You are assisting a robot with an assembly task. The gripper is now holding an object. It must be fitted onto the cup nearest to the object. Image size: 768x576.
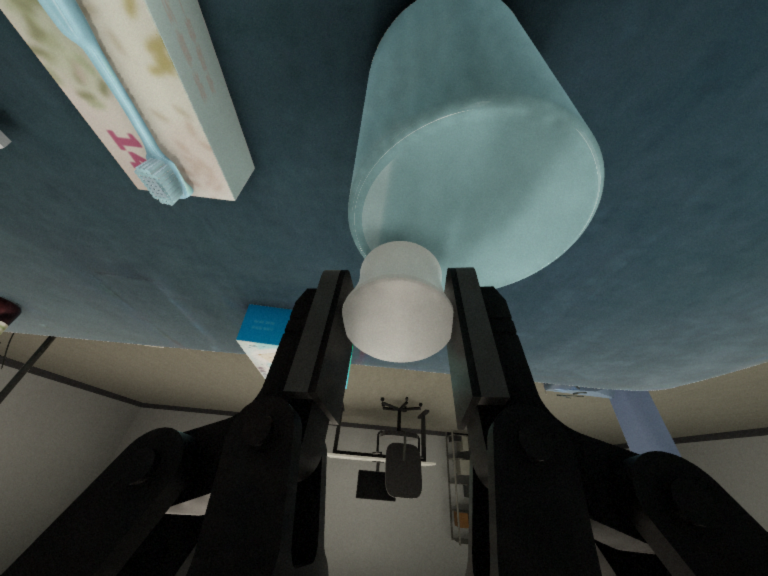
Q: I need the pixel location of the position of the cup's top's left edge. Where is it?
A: [351, 239]
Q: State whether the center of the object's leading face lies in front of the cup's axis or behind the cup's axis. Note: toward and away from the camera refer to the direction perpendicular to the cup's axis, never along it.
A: Behind
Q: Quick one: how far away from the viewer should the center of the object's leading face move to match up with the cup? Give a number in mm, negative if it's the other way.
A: -13
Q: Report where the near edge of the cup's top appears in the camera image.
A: [475, 94]
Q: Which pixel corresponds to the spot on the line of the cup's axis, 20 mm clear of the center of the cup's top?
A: [470, 283]
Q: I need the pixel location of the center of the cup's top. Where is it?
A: [462, 230]
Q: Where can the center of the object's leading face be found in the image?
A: [400, 278]
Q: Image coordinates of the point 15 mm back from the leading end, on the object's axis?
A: [398, 306]
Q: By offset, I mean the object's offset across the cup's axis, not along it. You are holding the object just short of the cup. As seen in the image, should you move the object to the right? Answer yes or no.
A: Yes
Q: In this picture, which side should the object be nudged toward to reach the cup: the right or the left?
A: It should be nudged toward the right.
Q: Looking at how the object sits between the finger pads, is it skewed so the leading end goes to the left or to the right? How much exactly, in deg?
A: 1° right
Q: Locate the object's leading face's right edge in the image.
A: [442, 276]
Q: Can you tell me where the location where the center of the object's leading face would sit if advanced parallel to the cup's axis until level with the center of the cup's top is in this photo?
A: [401, 263]
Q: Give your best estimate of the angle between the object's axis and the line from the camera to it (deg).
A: 34
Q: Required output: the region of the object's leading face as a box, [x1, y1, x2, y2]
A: [360, 240, 441, 310]
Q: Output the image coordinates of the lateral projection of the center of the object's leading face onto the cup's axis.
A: [465, 247]
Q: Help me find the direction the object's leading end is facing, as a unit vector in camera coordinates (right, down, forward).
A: [0.09, -0.58, 0.81]
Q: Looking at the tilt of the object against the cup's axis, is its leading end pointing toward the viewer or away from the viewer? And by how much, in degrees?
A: 18° away
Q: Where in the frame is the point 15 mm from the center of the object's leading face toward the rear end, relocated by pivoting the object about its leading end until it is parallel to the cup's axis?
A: [398, 317]
